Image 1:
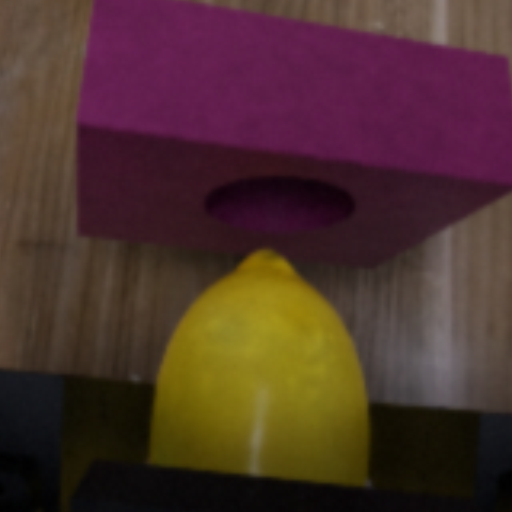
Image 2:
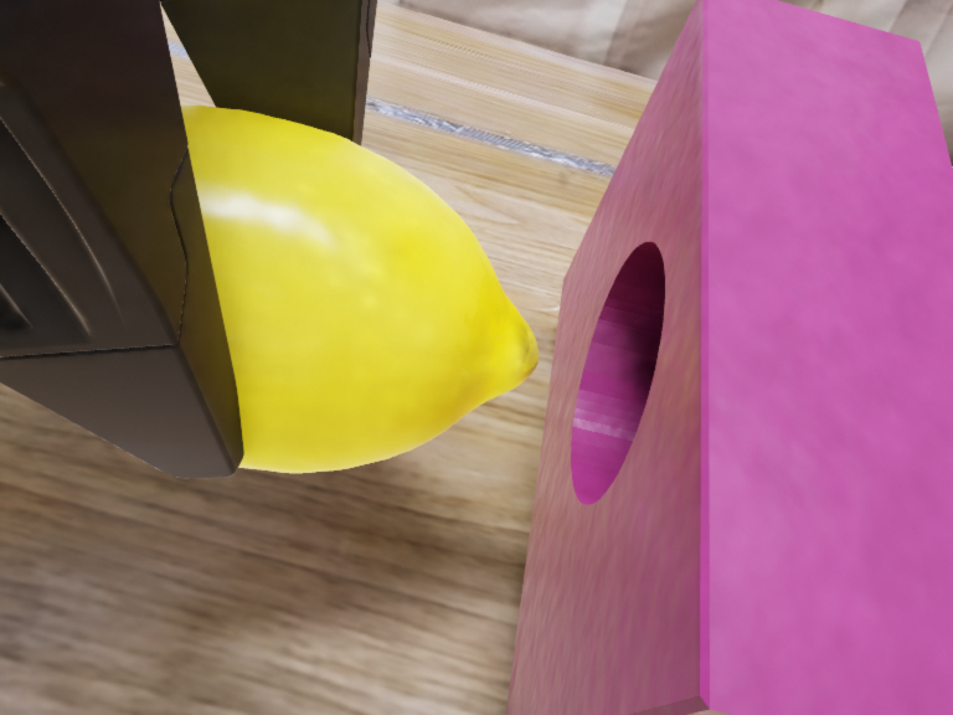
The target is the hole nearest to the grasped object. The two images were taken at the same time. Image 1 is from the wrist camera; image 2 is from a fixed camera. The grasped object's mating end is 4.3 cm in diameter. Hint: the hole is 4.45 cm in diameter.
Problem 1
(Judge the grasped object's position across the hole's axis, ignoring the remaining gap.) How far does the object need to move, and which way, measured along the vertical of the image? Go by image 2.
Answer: 1 mm toward the top
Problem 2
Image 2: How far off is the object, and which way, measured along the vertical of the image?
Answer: 1 mm toward the bottom
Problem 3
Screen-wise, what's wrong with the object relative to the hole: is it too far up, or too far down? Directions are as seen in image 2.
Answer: It's too far down on the screen.
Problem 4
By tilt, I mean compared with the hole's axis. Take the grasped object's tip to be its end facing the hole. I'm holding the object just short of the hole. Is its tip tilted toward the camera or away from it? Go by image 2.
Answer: Toward the camera.
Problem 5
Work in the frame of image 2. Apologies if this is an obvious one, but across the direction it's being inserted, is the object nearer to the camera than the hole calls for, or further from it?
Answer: further
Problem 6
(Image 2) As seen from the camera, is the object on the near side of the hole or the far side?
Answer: far
